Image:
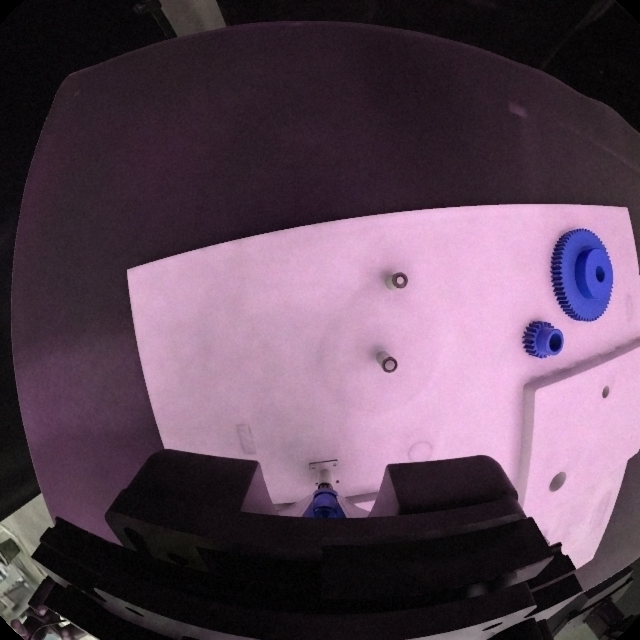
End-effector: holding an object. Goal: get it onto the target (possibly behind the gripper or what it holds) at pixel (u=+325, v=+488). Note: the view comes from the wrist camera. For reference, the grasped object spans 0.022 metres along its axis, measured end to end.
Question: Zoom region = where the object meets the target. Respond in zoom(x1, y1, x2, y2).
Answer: zoom(280, 470, 380, 570)
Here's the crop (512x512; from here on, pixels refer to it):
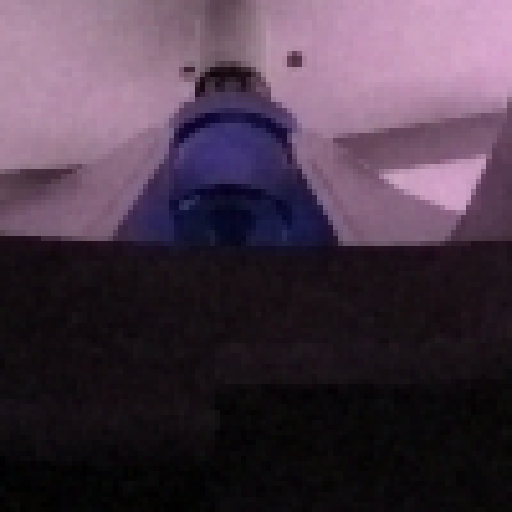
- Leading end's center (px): (232, 138)
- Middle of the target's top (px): (231, 97)
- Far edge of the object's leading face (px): (231, 187)
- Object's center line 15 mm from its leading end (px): (229, 234)
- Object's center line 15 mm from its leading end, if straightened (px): (230, 227)
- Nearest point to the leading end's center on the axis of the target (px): (230, 121)
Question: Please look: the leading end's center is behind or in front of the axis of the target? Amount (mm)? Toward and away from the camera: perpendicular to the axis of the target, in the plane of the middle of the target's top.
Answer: Behind, 2 mm
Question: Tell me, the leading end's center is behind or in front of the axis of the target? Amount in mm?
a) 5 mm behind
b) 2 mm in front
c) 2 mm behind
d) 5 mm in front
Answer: c
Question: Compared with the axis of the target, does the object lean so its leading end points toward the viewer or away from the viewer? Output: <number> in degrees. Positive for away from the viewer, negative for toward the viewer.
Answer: -4.2
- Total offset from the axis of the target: 2 mm
